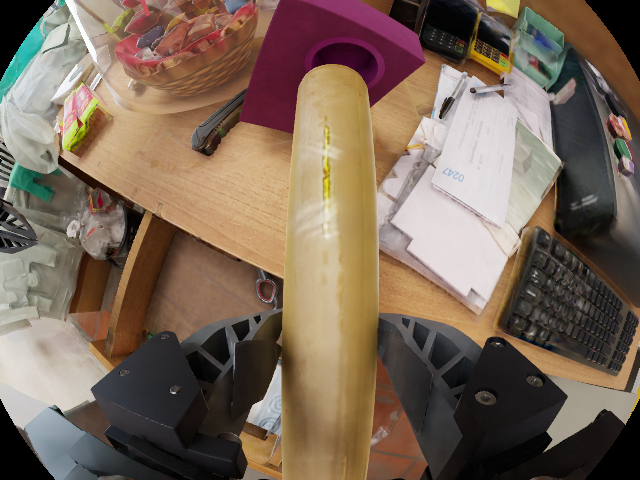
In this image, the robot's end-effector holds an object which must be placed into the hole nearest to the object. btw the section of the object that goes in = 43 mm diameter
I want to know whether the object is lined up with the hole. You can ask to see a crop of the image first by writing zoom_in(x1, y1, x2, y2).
zoom_in(130, 0, 470, 340)
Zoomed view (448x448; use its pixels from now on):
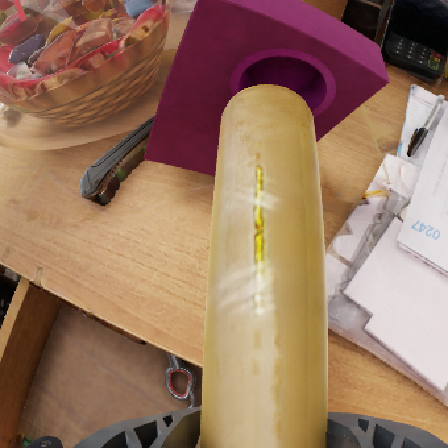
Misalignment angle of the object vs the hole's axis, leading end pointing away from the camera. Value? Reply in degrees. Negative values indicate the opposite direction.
3
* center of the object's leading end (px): (267, 116)
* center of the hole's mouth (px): (282, 89)
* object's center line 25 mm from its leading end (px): (267, 153)
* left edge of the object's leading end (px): (225, 116)
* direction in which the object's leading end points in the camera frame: [0.03, -0.98, 0.20]
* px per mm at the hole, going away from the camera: 1.4
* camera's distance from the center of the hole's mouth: 18.1 cm
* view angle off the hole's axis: 41°
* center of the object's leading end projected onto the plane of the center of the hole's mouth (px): (269, 88)
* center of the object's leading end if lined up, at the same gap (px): (281, 117)
